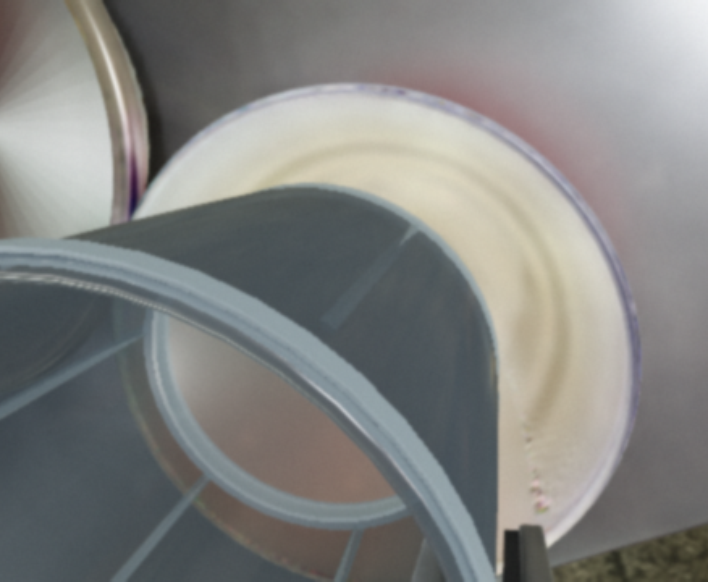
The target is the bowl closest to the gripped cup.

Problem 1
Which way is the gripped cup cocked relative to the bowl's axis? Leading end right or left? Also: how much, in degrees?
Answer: 0 degrees
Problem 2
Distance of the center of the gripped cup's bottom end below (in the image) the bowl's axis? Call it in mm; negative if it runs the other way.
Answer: -5.9
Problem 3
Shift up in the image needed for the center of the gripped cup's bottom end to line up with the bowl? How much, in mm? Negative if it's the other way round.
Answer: -5.9
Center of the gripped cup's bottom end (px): (322, 358)
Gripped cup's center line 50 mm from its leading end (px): (272, 420)
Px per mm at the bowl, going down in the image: 2.5
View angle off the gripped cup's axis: 28 degrees
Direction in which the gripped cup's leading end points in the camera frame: [0.20, -0.29, 0.94]
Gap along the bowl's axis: 9.1 mm
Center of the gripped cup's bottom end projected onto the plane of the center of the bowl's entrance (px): (329, 349)
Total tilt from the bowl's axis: 1 degree
